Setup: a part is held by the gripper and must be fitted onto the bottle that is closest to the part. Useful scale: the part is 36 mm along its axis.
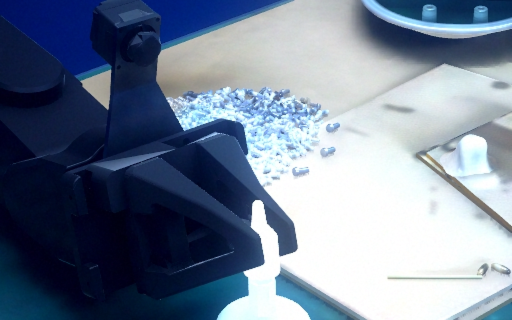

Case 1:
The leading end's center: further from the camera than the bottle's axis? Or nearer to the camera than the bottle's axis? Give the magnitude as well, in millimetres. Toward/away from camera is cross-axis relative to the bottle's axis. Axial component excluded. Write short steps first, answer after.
Leading end at x=261, y=270, bottle at x=262, y=278
Gap along the axis ≈ 4.5 mm
Pushed straight on, it lands at x=262, y=278
Its miss has a component of 0.0 px further from the camera
Scale that way ≈ 1.19 px/mm
Offset = 0.0 / 1.19 = 0.0 mm
=> 0.0 mm
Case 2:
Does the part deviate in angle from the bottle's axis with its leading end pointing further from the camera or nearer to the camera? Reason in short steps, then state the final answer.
If it were straight, the part would be seen about 57° from end-on
It's seen about 59° from end-on
Its upper end leans 59 - 57 = 2° further from the camera, so its leading end points nearer to the camera
=> nearer
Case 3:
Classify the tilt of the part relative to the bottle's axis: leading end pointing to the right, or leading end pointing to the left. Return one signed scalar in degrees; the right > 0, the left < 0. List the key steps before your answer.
Leading end at x=261, y=270
30 mm back along its center line: x=260, y=213
If it were straight, that would be at x=260, y=215
The difference has a component of 0.3 px to the left
At about 2.2 px/mm, that's 0.3 / 2.2 = 0.1 mm
Its upper end leans asin(0.1 / 30) = 0° that way
=> 0
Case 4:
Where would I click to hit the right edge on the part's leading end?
x=280, y=270
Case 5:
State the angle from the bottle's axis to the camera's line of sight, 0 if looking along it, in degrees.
57 degrees
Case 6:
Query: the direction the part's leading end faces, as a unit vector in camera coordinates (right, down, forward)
[0.02, 0.89, 0.45]
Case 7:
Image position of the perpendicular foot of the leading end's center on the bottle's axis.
x=261, y=270
